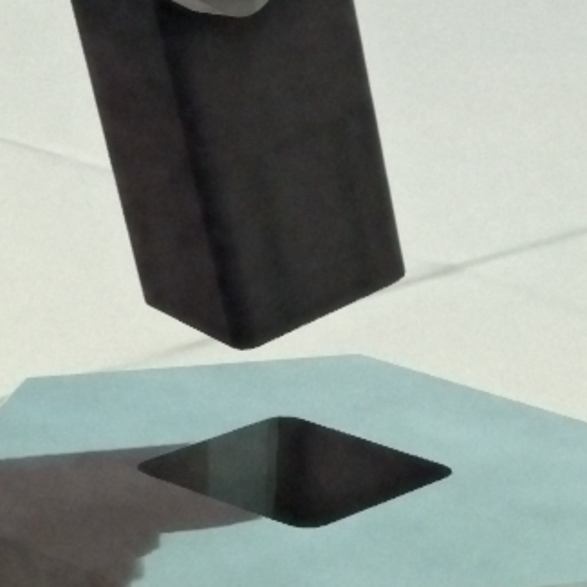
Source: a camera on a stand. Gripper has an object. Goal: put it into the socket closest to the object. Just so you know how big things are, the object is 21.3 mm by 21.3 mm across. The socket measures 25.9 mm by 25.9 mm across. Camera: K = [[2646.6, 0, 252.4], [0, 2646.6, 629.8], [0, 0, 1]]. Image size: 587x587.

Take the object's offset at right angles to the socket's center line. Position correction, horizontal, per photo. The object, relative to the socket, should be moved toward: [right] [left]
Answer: Right
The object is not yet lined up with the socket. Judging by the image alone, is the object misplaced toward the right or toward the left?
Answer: Toward the left
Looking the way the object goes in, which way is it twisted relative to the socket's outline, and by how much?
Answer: Clockwise, 16°
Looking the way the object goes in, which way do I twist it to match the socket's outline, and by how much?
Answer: Counterclockwise, 16°
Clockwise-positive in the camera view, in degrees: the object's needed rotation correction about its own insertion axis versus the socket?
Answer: -16°
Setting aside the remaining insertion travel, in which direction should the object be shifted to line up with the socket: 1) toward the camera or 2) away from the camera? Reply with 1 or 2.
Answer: 2
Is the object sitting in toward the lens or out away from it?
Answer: in
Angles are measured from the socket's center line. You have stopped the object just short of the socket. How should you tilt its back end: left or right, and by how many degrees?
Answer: Right, 13°
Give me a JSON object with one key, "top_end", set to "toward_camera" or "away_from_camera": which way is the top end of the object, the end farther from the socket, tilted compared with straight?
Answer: {"top_end": "toward_camera"}
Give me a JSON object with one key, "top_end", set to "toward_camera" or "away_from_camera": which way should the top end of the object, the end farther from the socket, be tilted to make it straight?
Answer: {"top_end": "away_from_camera"}
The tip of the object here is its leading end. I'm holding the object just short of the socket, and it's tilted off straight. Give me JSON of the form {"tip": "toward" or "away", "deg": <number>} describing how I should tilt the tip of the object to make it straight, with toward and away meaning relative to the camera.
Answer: {"tip": "toward", "deg": 8}
